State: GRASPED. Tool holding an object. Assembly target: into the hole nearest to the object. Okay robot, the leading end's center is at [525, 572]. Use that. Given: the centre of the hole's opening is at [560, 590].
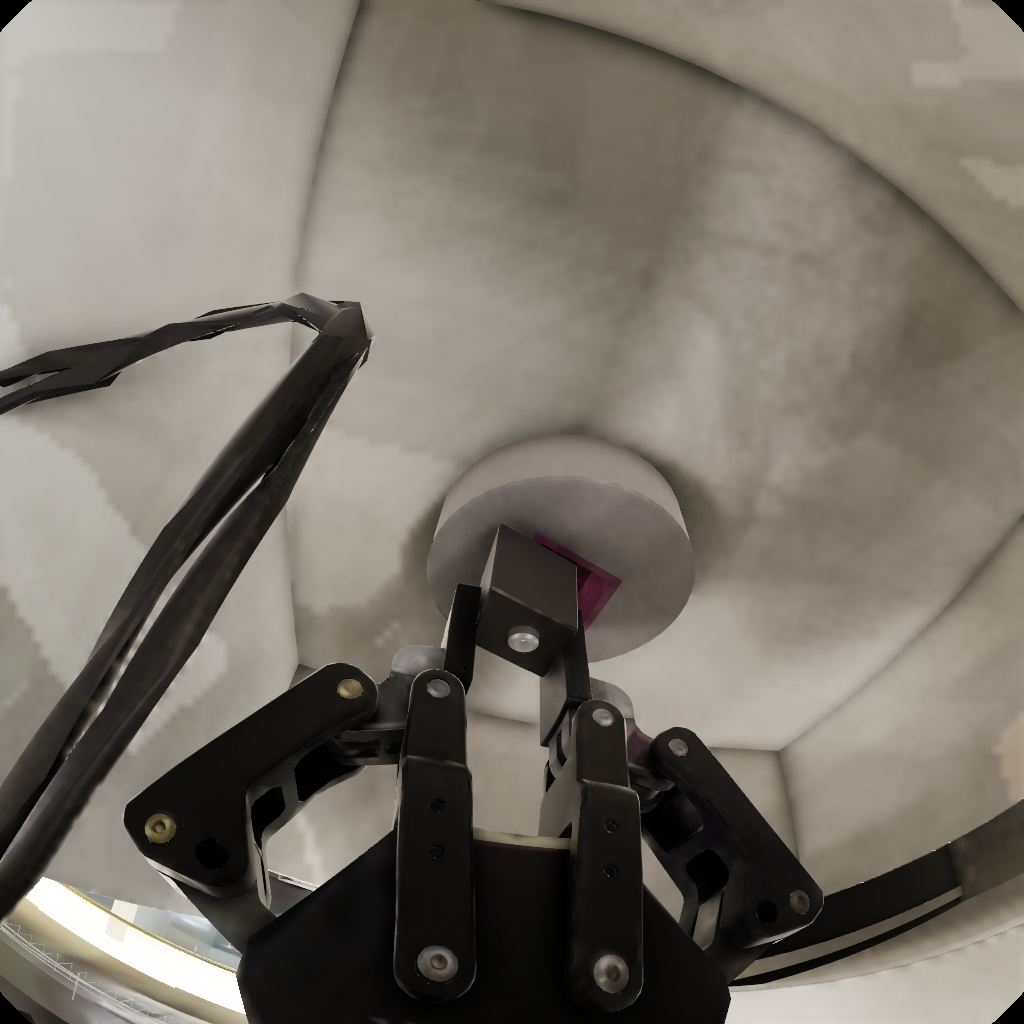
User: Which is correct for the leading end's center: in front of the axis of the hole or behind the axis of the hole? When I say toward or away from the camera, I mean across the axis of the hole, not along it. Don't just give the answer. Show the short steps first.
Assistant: Leading end at [525, 572], hole at [560, 590]
Gap along the axis ≈ 4.2 mm
Pushed straight in, it lands at [526, 562]
Its miss has a component of 26.7 px toward the viewer
Scale that way ≈ 2.24 px/mm
Offset = 26.7 / 2.24 = 11.9 mm
=> In front

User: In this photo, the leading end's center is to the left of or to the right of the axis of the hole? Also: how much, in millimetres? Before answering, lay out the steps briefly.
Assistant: Leading end at [525, 572], hole at [560, 590]
Gap along the axis ≈ 4.2 mm
Pushed straight in, it lands at [526, 562]
Its miss has a component of 35.7 px to the left
Scale that way ≈ 3.2 px/mm
Offset = 35.7 / 3.2 = 11.2 mm
=> Left, 11.2 mm
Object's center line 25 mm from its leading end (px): [519, 638]
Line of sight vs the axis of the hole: 47°
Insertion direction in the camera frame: [0.08, -0.61, 0.79]
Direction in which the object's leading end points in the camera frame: [0.08, -0.60, 0.79]
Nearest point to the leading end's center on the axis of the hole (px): [560, 600]
